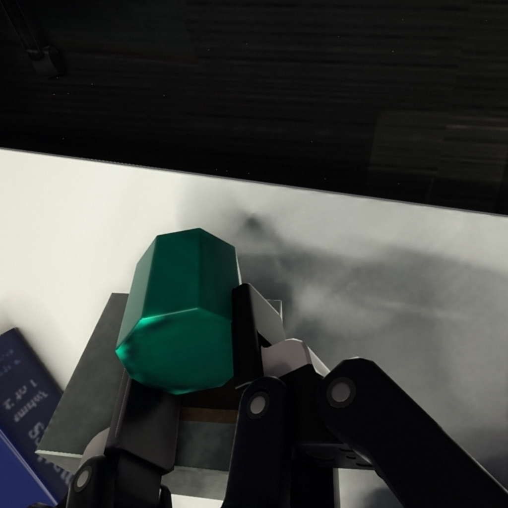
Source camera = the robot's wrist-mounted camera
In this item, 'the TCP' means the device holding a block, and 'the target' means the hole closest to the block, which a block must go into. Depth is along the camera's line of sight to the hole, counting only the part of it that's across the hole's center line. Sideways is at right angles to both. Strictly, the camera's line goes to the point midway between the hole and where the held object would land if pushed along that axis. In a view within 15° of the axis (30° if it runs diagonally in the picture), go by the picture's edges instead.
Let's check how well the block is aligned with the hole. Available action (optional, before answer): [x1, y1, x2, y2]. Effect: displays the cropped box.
[50, 258, 300, 508]
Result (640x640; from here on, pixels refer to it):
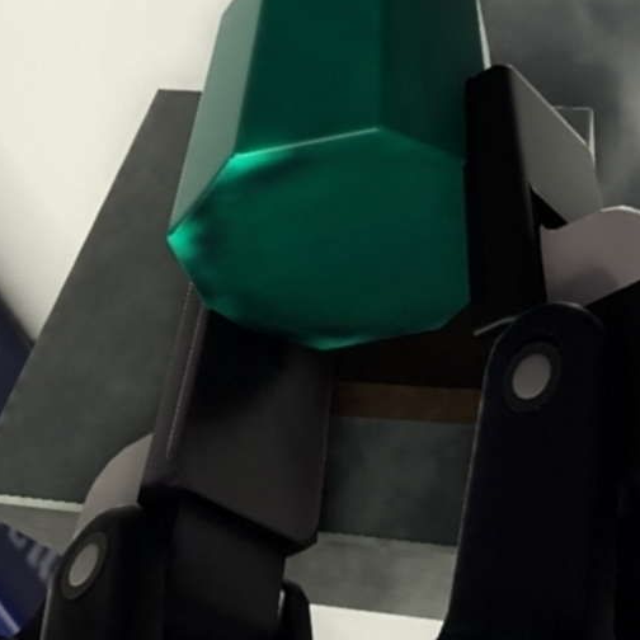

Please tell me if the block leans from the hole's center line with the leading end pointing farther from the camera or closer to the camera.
closer

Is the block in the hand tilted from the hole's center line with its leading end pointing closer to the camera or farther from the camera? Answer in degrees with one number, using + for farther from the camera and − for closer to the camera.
-7

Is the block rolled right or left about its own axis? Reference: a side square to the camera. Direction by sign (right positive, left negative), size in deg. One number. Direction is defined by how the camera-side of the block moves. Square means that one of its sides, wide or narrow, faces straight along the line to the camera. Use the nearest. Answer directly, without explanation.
-16

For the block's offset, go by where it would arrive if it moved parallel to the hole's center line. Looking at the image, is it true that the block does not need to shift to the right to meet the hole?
No

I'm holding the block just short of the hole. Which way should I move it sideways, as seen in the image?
Right.

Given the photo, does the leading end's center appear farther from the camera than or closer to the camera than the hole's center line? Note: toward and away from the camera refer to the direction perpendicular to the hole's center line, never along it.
closer

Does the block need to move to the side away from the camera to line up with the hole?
Yes

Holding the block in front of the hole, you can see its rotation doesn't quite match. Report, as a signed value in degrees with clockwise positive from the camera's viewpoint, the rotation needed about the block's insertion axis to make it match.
+14 degrees

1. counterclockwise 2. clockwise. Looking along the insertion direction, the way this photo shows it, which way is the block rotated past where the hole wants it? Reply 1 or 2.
1
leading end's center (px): [383, 216]
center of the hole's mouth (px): [403, 249]
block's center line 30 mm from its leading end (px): [331, 70]
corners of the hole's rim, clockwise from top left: [319, 133], [541, 145], [510, 396], [243, 372]
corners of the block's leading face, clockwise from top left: [328, 126], [441, 107], [453, 329], [311, 353]
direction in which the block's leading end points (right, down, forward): [0.13, 0.77, 0.63]
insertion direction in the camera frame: [0.08, 0.69, 0.72]
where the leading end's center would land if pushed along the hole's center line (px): [400, 261]
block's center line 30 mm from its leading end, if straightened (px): [337, 90]
